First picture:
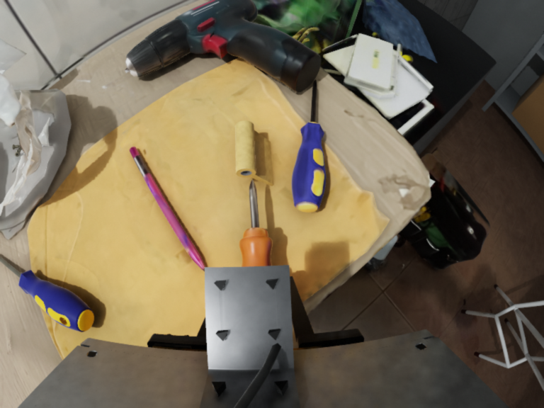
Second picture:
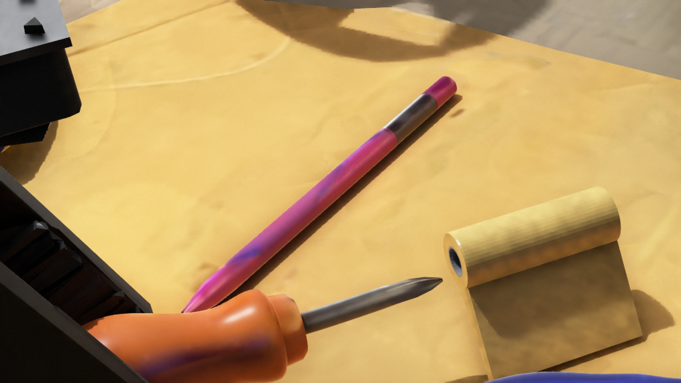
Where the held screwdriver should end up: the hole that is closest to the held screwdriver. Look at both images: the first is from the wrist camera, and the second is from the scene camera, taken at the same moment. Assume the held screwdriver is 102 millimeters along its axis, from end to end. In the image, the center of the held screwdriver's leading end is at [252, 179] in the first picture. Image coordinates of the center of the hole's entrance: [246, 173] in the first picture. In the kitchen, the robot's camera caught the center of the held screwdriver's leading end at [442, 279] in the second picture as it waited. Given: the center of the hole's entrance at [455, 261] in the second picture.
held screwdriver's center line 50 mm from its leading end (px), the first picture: [255, 244]
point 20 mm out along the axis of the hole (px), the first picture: [246, 197]
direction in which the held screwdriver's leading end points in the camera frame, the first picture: [-0.06, -0.94, 0.35]
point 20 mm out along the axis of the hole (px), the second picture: [385, 283]
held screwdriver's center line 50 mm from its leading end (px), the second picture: [258, 335]
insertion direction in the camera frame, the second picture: [0.93, -0.27, 0.23]
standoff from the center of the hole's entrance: 6 mm
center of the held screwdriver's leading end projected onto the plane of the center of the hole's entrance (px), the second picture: [462, 272]
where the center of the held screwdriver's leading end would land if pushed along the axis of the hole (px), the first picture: [252, 172]
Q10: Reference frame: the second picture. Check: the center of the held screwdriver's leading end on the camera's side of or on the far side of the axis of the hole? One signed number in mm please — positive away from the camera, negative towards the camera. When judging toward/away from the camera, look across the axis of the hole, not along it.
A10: -3
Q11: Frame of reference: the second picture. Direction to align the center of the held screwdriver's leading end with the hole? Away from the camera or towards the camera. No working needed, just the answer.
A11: away
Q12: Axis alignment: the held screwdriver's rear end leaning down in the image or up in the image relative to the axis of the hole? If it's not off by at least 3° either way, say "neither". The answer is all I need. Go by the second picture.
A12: neither
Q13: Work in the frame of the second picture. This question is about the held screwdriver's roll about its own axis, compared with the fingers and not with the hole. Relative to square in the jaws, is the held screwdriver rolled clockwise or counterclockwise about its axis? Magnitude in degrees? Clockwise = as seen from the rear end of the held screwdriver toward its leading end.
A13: counterclockwise, 24.7°
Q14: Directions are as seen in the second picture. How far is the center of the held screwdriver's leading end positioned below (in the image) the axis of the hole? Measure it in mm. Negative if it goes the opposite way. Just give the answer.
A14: 3
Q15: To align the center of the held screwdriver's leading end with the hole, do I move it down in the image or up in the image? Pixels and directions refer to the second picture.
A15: up
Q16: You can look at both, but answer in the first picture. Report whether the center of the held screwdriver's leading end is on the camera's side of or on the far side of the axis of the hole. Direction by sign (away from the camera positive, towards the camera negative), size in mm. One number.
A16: 0
